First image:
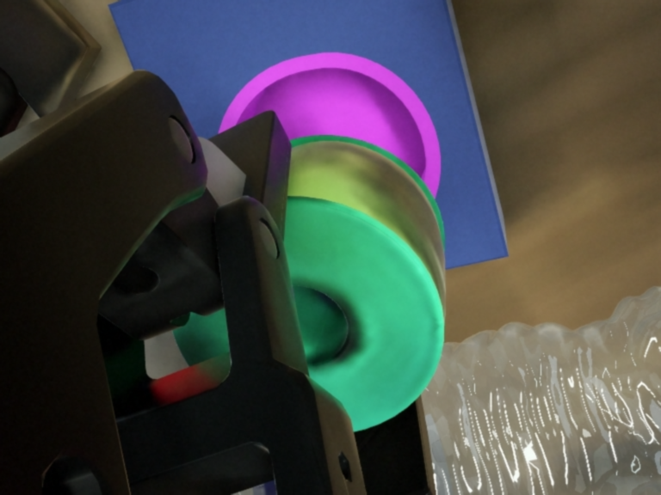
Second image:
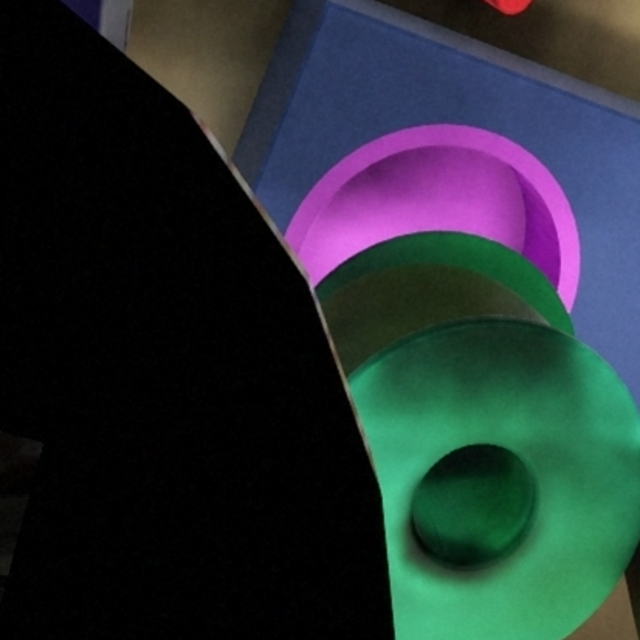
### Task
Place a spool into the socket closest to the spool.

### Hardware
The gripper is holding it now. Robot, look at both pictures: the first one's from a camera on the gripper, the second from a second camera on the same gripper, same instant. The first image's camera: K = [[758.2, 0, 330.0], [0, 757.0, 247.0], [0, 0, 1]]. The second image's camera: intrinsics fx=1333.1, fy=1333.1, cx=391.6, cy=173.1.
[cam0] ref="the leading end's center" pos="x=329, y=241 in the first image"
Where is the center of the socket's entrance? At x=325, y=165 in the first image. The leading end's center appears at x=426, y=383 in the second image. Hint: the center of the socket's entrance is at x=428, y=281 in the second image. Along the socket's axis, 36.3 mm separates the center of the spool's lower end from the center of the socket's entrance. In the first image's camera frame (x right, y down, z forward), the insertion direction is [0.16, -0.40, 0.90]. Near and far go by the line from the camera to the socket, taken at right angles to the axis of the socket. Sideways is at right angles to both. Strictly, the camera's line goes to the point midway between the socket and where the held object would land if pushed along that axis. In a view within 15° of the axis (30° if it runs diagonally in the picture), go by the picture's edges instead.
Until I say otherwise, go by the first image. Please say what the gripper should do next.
Swing the spool's rear end 2° to the near side, pivoting on its leading end. Shift the spool 8.5 mm left and 2.2 mm to the near side. Then push it straight in.
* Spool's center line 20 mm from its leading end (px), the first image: x=312, y=285
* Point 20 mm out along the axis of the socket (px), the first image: x=311, y=190
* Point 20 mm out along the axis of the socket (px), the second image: x=455, y=326
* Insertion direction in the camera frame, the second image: [-0.20, -0.29, 0.94]
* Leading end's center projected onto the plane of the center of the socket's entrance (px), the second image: x=381, y=294
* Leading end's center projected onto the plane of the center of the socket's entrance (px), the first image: x=351, y=186
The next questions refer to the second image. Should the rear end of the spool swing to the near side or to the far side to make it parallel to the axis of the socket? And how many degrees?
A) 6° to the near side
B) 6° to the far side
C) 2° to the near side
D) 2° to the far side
D
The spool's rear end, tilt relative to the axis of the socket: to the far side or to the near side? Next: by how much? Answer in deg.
2° to the near side
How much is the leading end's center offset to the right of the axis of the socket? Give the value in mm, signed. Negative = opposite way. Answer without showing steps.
-8.5
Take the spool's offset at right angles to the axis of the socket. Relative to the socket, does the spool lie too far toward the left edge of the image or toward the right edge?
It lies too far toward the left edge.
